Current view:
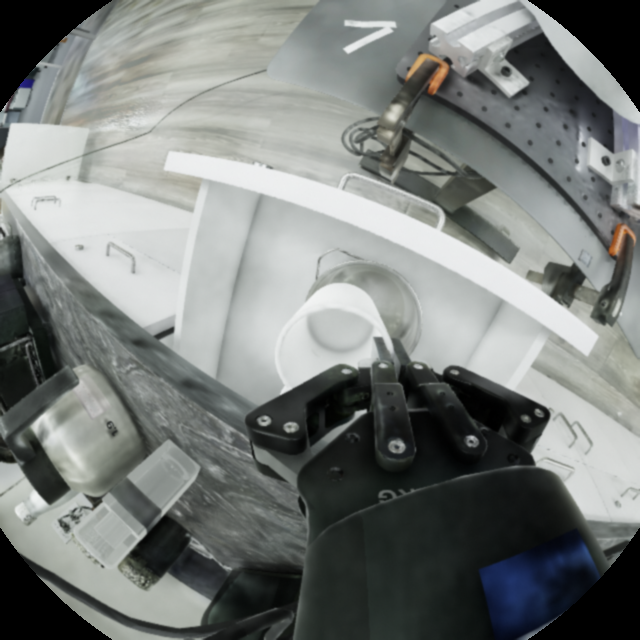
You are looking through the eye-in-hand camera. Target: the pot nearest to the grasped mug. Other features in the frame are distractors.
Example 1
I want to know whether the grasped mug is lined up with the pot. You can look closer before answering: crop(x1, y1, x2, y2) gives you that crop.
crop(210, 120, 470, 380)
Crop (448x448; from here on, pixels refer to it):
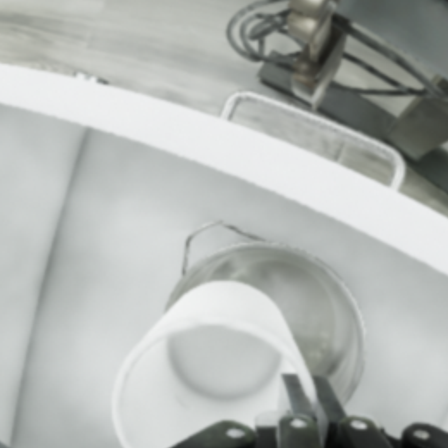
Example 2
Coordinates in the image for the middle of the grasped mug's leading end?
(225, 342)
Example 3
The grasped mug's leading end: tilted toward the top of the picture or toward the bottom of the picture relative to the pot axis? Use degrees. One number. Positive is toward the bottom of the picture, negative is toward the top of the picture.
-0.5
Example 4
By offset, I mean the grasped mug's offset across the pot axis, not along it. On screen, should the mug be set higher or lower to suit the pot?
lower
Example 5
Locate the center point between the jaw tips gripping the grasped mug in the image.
(301, 396)
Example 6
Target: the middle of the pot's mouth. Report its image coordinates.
(260, 347)
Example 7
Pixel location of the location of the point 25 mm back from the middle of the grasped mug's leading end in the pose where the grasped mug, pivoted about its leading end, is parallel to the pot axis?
(212, 358)
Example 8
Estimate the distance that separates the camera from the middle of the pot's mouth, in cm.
25.9 cm
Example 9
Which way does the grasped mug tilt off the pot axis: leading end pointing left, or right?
left
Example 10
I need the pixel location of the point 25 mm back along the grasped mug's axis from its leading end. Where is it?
(222, 359)
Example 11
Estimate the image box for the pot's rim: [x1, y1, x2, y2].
[167, 249, 358, 435]
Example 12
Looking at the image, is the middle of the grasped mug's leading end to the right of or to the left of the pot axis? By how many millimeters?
left, 14 mm
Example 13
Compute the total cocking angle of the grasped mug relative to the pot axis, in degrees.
10.4°
